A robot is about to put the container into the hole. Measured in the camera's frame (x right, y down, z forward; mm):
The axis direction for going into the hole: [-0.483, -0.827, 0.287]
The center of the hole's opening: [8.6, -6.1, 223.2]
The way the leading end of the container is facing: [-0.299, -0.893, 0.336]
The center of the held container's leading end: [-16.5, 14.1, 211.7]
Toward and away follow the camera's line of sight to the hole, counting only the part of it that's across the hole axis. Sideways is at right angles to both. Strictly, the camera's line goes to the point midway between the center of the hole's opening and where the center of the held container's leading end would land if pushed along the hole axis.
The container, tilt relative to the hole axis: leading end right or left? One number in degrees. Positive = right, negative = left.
11

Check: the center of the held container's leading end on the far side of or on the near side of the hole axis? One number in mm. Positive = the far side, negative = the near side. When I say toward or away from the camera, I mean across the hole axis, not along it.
-8.8

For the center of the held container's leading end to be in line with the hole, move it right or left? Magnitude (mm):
Right, 32.1 mm

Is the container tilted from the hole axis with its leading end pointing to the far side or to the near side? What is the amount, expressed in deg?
Far side, 3°
